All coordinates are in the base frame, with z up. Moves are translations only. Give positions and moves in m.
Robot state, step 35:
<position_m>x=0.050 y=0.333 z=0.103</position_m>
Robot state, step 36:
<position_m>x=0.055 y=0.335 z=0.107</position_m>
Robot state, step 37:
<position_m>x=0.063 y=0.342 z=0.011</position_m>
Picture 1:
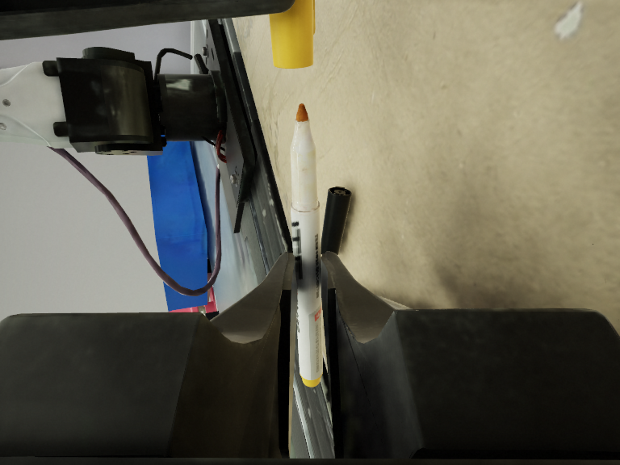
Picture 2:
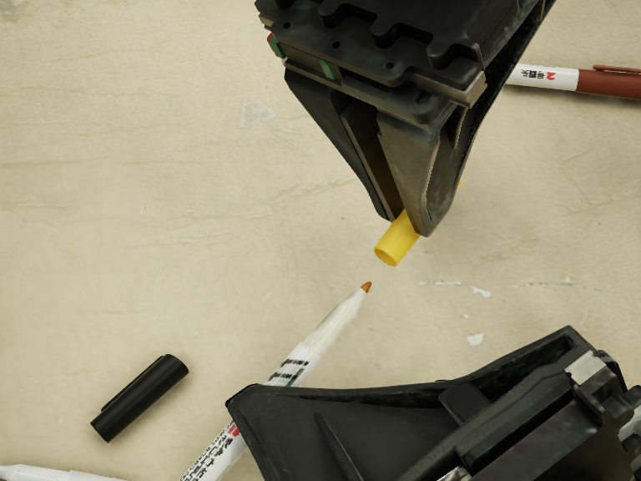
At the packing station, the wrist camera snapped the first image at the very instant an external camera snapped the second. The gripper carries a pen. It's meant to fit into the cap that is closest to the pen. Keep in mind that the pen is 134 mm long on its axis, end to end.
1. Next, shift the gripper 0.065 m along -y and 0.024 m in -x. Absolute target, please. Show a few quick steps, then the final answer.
Now at x=0.063 y=0.342 z=0.011
Move by x=-0.024 y=-0.065 z=0.000
x: 0.063 - 0.024 = 0.039
y: 0.342 - 0.065 = 0.277
z: 0.011 + 0.000 = 0.011
So: x=0.039 y=0.277 z=0.011
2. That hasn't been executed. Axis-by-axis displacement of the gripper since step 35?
x=0.013 y=0.009 z=-0.092
